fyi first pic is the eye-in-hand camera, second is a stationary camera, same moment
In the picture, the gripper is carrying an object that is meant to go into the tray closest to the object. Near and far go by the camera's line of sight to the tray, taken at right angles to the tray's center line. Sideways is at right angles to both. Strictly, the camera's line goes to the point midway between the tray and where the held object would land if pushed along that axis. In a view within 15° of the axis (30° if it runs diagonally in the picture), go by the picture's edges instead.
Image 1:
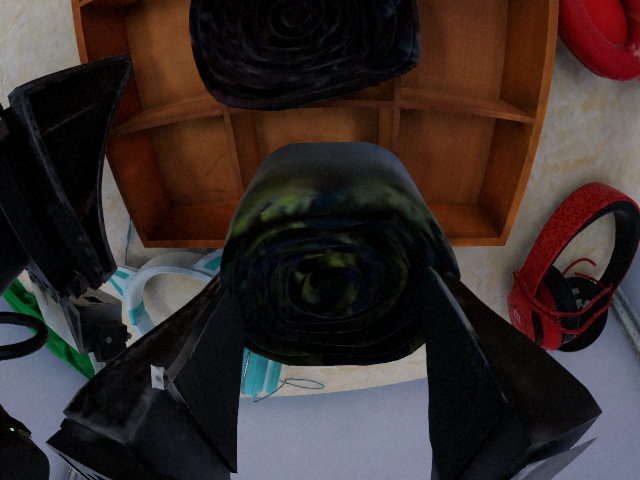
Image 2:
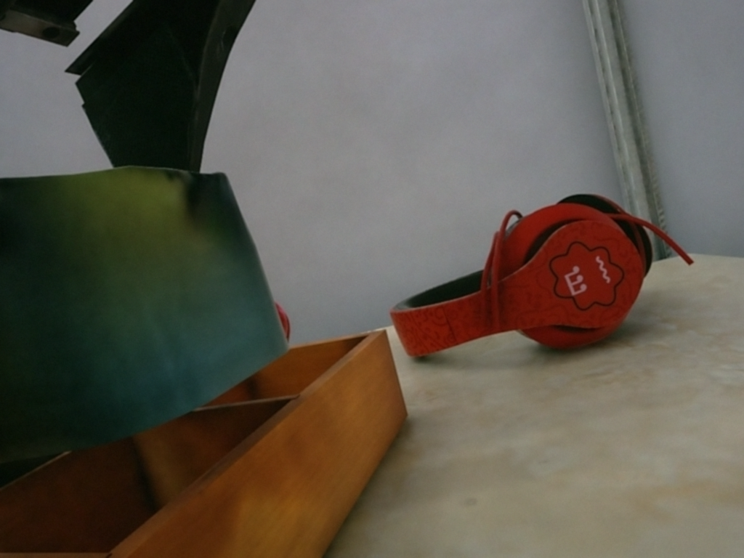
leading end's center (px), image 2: (156, 396)
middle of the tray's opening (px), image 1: (314, 181)
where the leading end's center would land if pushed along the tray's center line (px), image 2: (171, 446)
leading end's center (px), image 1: (334, 216)
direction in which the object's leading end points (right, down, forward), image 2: [0.29, 0.95, 0.06]
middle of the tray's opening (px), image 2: (119, 465)
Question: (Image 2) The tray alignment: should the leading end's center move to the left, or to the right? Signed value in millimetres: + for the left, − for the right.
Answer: 15.5
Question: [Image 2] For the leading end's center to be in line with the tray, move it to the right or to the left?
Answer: left
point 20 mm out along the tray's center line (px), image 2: (100, 405)
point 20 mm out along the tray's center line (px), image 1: (312, 199)
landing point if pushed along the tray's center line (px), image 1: (334, 199)
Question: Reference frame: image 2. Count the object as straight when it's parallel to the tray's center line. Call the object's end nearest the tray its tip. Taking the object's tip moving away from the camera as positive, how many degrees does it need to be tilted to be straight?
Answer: 2.9°
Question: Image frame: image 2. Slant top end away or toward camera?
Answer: toward
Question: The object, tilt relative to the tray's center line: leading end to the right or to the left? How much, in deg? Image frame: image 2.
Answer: right, 1.5°
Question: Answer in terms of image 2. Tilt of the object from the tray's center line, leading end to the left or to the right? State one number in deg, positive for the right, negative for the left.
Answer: 1.5
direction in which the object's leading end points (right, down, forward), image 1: [0.03, -0.58, 0.81]
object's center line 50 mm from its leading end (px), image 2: (106, 248)
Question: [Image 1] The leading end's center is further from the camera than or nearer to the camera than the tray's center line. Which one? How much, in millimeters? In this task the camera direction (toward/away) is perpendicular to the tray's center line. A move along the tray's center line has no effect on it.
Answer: further, 10.7 mm
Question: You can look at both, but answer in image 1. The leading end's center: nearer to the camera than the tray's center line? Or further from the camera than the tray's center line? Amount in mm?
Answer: further, 10.7 mm
